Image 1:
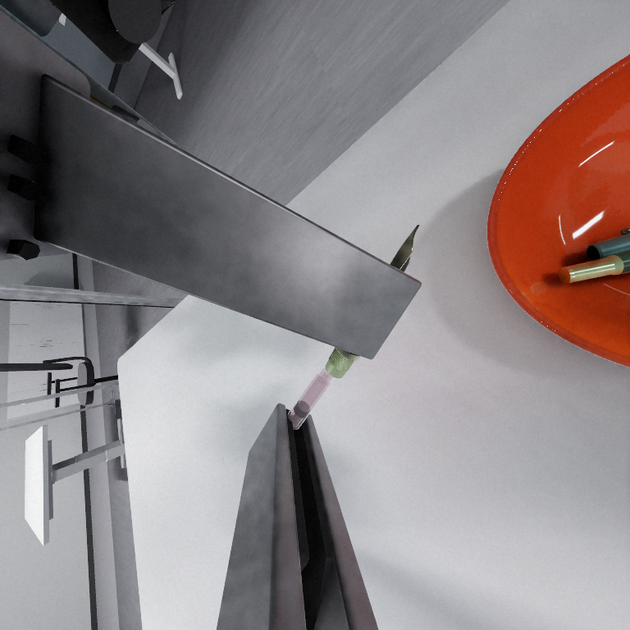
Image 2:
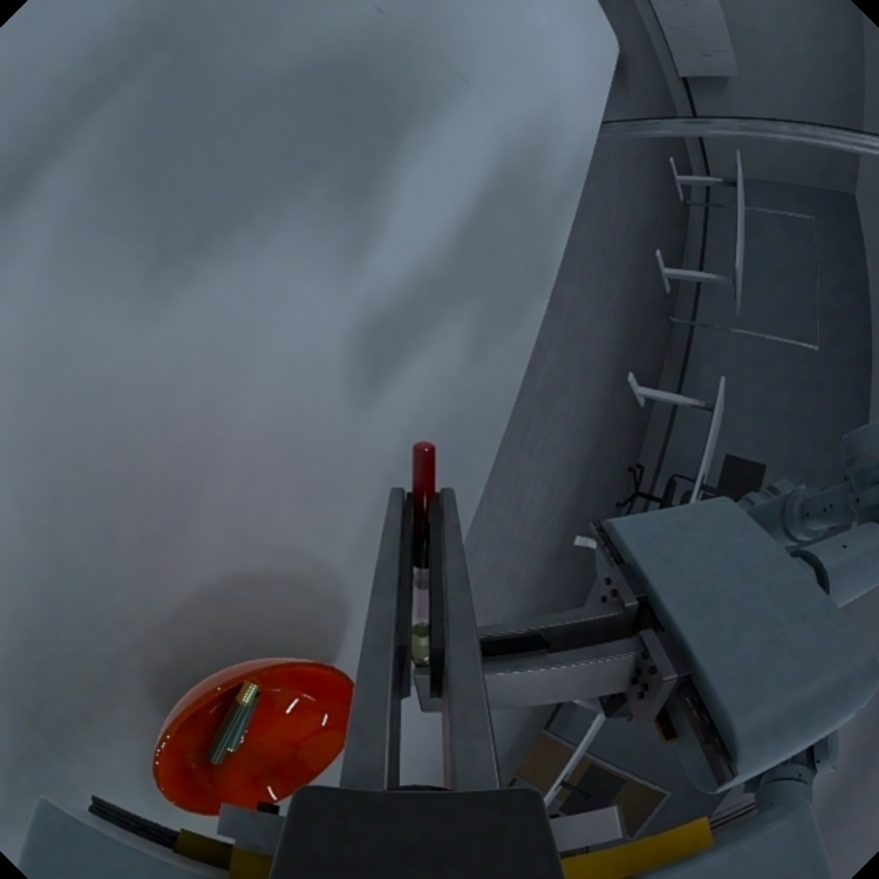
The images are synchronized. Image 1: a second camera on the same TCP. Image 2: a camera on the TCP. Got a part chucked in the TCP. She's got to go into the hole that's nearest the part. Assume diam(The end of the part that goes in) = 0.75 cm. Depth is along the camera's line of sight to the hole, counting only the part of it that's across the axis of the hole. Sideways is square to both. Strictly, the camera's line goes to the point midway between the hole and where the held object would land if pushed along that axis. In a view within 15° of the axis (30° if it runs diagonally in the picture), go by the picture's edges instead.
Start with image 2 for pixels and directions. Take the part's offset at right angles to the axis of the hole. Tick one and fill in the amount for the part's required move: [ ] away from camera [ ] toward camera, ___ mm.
Toward camera, 2 mm
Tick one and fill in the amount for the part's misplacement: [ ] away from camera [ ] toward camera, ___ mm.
Away from camera, 2 mm
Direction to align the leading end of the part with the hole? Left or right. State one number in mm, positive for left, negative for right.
1
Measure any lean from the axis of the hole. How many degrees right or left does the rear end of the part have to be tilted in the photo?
5° left.
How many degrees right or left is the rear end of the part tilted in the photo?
5° right.
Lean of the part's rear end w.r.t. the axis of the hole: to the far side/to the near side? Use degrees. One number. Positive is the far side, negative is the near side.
-2
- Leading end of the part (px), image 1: (327, 373)
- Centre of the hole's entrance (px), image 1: (333, 371)
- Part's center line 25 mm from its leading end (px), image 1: (297, 414)
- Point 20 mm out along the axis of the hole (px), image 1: (311, 407)
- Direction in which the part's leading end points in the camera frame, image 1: [0.52, -0.82, -0.24]
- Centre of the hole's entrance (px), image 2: (421, 629)
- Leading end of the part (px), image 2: (423, 620)
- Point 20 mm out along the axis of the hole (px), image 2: (416, 592)
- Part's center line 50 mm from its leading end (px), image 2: (423, 509)
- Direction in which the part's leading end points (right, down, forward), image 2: [-0.02, 0.91, 0.41]
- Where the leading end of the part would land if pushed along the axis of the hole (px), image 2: (424, 625)
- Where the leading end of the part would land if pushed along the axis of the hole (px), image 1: (330, 367)
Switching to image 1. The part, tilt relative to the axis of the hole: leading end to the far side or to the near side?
Far side
